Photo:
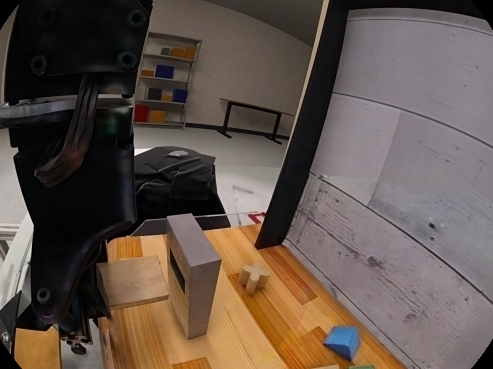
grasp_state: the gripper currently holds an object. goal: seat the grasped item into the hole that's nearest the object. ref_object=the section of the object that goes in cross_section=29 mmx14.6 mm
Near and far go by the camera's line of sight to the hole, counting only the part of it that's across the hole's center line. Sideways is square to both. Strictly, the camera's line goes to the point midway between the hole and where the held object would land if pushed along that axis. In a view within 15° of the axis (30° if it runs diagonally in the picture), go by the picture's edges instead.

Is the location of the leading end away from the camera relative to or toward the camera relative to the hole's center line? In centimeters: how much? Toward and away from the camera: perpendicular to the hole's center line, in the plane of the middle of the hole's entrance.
Unclear from this view: somewhere between 0.30 cm toward and 1.10 cm away. I'd look again from closer, or from another side.

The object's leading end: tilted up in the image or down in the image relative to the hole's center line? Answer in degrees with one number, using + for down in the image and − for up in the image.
0

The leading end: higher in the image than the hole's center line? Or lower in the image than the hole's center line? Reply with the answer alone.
Lower

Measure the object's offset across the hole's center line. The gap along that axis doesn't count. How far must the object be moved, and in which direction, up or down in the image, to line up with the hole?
2.4 mm up

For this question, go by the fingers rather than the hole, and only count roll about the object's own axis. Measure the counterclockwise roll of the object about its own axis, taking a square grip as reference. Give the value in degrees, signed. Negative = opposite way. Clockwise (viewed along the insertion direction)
-17

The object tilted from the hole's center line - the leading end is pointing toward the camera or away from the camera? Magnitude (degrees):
0 degrees

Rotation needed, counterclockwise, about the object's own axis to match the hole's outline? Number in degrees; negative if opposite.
21

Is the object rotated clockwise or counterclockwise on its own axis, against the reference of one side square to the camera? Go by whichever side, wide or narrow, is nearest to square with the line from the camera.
Counterclockwise
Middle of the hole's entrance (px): (176, 270)
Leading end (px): (162, 277)
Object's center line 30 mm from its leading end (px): (119, 284)
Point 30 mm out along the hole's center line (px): (133, 278)
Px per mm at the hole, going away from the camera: 0.3
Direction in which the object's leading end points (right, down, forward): [0.81, -0.05, 0.59]

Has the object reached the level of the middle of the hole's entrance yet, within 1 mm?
No
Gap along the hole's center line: 1.01 cm
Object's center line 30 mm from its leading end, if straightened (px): (119, 284)
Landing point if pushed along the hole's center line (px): (176, 274)
